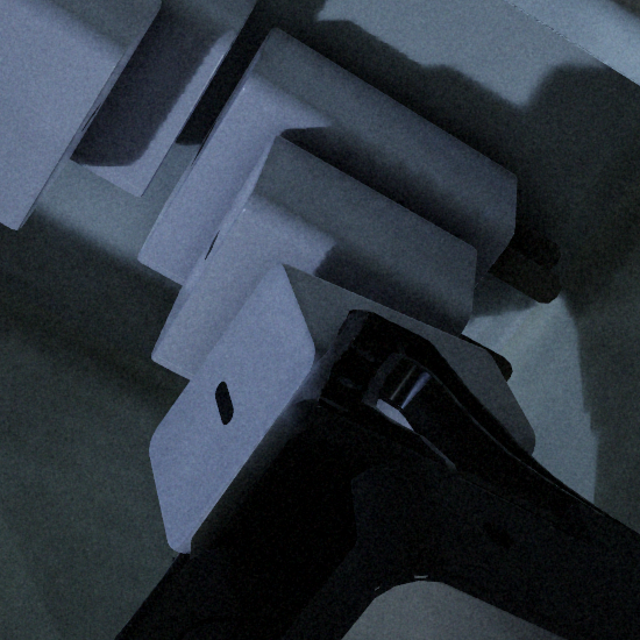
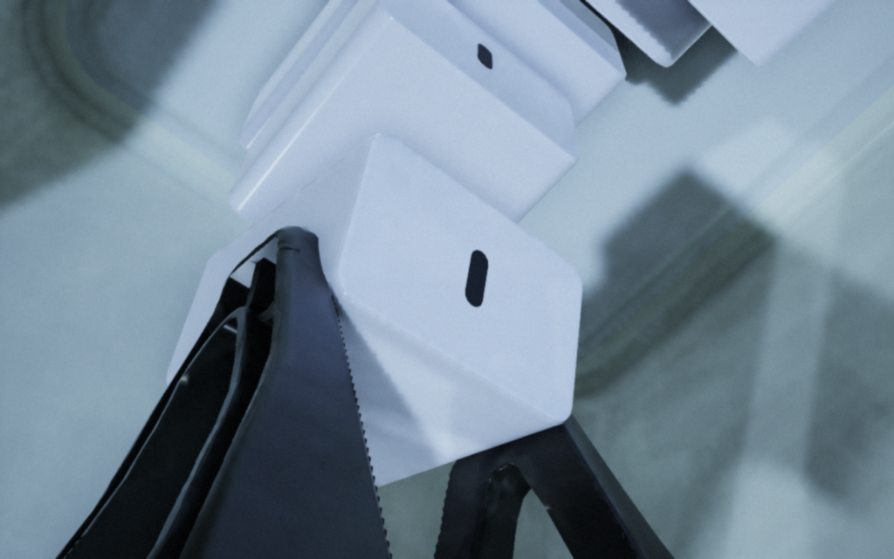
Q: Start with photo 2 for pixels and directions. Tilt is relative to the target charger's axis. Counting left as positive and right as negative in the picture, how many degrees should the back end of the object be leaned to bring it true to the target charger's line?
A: -4°
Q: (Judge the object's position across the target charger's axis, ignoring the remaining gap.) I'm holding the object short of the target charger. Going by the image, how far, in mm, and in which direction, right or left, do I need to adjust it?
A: 0.6 mm, left
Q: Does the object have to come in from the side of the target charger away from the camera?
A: Yes
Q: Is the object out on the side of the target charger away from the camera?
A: Yes
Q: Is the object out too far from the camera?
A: Yes
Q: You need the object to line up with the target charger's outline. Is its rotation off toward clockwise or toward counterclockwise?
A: It's off toward clockwise.
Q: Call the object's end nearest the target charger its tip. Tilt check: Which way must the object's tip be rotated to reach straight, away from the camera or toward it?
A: The tip must be rotated 22° away from the camera.
